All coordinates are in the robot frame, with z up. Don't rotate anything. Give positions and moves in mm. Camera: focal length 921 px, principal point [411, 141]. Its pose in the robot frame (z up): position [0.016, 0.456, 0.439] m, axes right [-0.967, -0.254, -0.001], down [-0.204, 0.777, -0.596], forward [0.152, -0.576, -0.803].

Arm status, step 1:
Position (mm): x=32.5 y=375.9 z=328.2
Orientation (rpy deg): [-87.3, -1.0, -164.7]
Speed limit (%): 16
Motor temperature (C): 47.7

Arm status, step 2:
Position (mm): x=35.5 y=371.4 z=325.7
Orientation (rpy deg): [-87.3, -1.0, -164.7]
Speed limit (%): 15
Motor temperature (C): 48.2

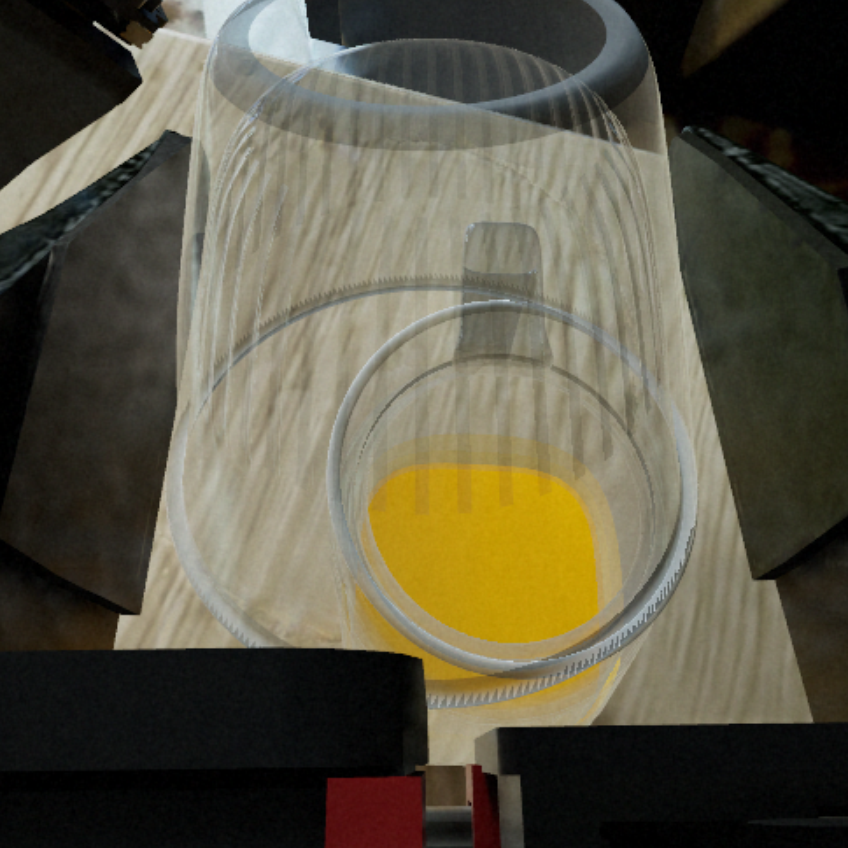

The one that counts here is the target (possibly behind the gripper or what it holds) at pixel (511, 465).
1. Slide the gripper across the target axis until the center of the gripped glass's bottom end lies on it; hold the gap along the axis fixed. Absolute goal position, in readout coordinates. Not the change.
x=20.6 y=360.3 z=325.7
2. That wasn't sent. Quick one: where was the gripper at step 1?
x=32.5 y=375.9 z=328.2
